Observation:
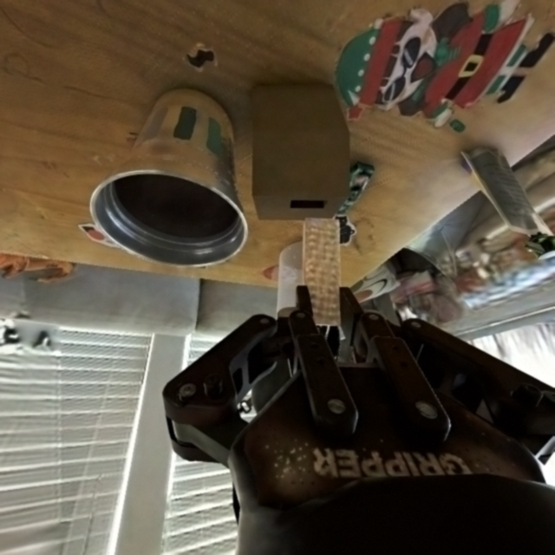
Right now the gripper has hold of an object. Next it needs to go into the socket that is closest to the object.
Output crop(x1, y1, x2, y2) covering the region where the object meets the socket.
crop(220, 160, 430, 370)
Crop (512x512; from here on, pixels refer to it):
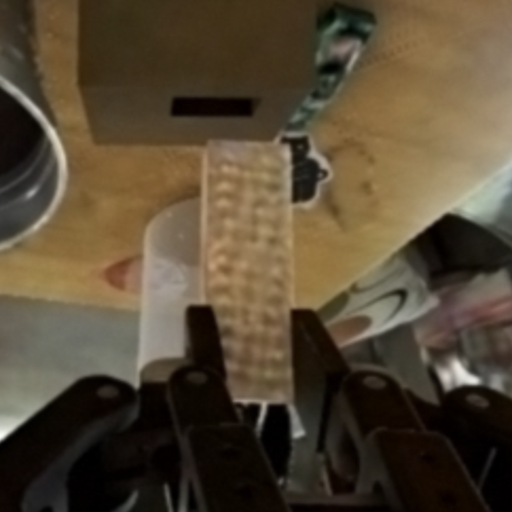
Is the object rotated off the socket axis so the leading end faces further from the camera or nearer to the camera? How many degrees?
further, 10.2 degrees
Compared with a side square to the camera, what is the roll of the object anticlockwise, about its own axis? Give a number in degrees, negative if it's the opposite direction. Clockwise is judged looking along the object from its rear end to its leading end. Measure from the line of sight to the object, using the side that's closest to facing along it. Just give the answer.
-11.2
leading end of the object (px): (244, 151)
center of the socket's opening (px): (214, 107)
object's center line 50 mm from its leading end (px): (245, 313)
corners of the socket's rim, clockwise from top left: (172, 97), (263, 98), (252, 117), (169, 116)
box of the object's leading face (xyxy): [201, 138, 291, 163]
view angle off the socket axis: 70.8 degrees
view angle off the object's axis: 64.5 degrees
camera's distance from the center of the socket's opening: 19.6 cm
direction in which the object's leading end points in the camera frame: [0.04, -0.97, 0.22]
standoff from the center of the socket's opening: 14 mm
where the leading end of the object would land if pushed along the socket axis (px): (244, 105)
